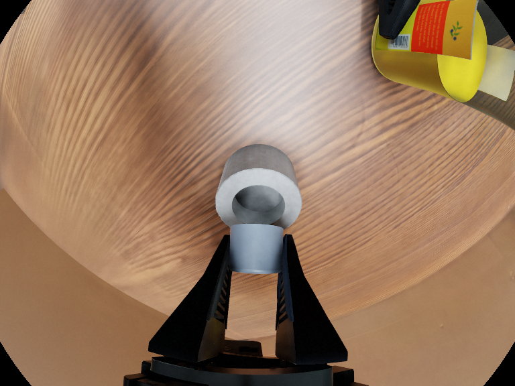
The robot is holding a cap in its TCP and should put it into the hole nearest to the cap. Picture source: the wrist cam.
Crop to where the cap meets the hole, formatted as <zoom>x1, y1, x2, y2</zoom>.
<zoom>180, 140, 320, 280</zoom>
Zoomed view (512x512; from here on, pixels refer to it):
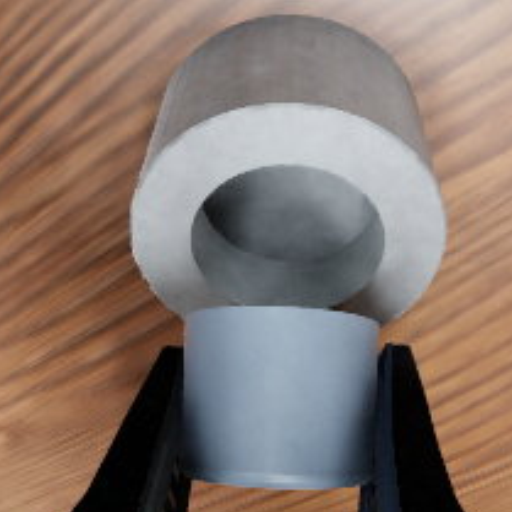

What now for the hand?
Tilt the cap's rear end 35° to the near side, pivoting on its leading end. Then guide it straight in.

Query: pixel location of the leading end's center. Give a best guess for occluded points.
[282, 323]

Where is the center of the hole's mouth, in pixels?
[287, 245]

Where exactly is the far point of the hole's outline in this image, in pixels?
[286, 314]

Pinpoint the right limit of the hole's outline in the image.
[384, 247]

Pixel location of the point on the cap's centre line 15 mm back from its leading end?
[278, 413]

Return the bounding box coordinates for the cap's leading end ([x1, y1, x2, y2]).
[185, 305, 378, 337]

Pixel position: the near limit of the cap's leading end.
[280, 306]

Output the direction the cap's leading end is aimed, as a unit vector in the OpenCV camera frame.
[0.04, -0.94, 0.32]

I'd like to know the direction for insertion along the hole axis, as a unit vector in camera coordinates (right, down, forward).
[0.02, -0.59, 0.81]

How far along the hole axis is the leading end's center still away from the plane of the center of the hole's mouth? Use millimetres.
21 mm

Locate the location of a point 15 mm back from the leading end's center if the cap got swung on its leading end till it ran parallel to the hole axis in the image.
[280, 393]

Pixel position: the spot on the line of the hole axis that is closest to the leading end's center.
[286, 325]

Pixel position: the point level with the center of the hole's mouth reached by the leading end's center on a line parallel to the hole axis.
[283, 244]
